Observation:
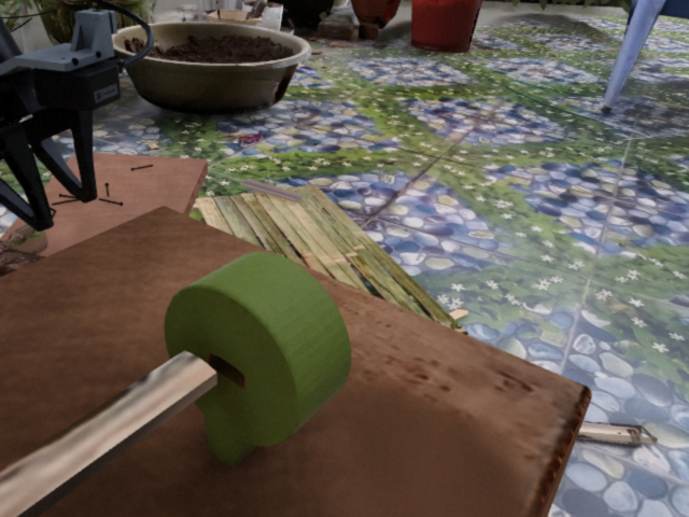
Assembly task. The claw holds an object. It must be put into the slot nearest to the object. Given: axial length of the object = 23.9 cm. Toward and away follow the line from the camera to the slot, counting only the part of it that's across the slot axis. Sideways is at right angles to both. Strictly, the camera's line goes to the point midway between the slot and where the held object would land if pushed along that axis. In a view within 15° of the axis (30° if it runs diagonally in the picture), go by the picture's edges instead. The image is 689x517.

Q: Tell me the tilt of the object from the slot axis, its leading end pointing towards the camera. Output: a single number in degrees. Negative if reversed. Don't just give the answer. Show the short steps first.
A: If it were straight, the object would be seen about 59° from end-on
It's seen about 59° from end-on
Its tail end leans 59 - 59 = 0°
Final answer: 0
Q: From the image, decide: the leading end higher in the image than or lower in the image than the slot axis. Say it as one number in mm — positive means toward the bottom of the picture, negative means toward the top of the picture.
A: -5.1
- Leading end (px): [200, 365]
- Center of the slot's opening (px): [226, 369]
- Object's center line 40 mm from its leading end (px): [69, 455]
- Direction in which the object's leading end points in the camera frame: [0.57, -0.38, 0.73]
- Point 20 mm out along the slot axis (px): [171, 409]
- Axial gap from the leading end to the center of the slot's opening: 5.4 mm
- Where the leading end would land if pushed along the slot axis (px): [214, 355]
